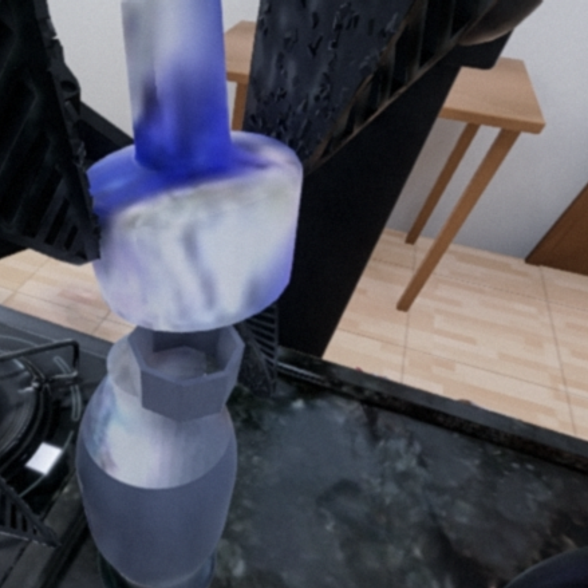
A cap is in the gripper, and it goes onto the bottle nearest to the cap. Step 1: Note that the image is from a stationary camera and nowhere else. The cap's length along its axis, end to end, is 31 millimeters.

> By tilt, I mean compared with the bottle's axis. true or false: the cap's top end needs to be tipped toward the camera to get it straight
true
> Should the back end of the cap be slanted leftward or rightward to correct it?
It should be slanted rightward.
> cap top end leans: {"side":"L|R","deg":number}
{"side":"L","deg":9}
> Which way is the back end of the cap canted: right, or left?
It's canted left.
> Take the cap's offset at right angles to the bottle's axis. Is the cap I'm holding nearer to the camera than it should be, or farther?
It's nearer than it should be.
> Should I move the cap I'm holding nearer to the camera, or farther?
I should move it farther.
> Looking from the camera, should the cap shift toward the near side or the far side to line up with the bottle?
Far side
